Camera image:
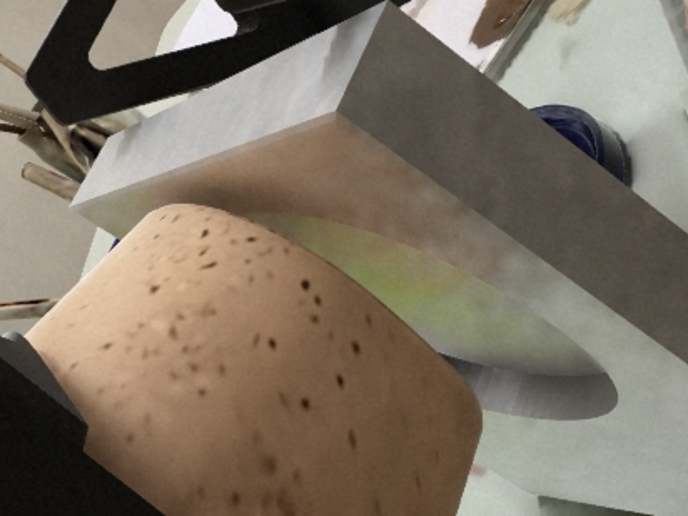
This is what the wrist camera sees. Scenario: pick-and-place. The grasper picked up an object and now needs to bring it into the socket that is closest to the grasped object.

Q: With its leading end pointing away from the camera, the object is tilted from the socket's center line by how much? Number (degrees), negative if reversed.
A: +2
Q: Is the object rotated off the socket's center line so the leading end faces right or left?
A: right
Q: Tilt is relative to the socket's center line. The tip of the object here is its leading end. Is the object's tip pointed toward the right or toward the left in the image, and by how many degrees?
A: Toward the right, 8°
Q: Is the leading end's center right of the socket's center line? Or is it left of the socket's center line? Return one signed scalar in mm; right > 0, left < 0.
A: -16.9
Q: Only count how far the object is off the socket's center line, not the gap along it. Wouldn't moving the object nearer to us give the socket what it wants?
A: No
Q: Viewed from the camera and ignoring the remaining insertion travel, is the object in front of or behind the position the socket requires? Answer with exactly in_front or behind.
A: in_front
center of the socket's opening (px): [397, 324]
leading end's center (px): [307, 319]
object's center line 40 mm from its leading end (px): [196, 497]
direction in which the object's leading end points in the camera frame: [0.53, -0.74, 0.41]
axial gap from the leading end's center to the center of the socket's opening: 7.1 mm
